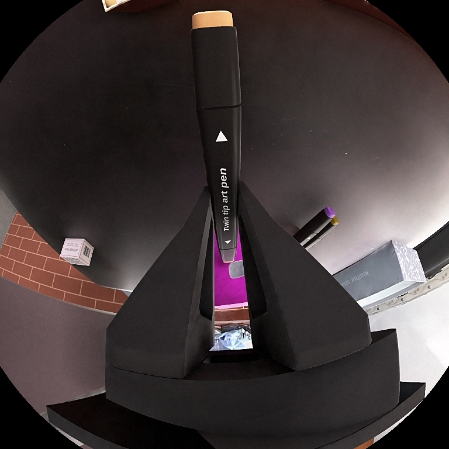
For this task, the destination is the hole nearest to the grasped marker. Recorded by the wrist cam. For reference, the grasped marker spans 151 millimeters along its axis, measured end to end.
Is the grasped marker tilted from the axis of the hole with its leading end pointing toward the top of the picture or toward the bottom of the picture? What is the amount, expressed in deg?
2 degrees down

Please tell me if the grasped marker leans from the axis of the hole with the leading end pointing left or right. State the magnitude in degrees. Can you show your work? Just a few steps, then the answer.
Leading end at (228, 257)
50 mm back along its center line: (226, 223)
If it were straight, that would be at (196, 229)
The difference has a component of 27.4 px right
At about 1.5 px/mm, that's 27.4 / 1.5 = 18.3 mm
Its back end leans asin(18.3 / 50) = 21° that way, so its leading end points left
=> 21 degrees left

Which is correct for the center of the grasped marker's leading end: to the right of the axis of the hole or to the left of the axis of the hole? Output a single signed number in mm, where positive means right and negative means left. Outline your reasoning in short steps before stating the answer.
Leading end at (228, 257), hole at (237, 269)
Gap along the axis ≈ 33.7 mm
Pushed straight in, it lands at (241, 268)
Its miss has a component of 4.3 px right
Scale that way ≈ 0.96 px/mm
Offset = 4.3 / 0.96 = 4.5 mm
=> 4.5

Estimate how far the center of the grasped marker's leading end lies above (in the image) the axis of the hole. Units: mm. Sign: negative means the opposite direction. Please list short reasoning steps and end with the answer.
Leading end at (228, 257), hole at (237, 269)
Gap along the axis ≈ 33.7 mm
Pushed straight in, it lands at (241, 268)
Its miss has a component of 0.2 px toward the top of the picture
Scale that way ≈ 0.95 px/mm
Offset = 0.2 / 0.95 = 0.2 mm
=> 0.2
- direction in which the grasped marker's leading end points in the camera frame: [0.04, 0.55, 0.83]
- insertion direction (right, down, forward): [0.40, 0.48, 0.78]
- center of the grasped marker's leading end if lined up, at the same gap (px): (223, 258)
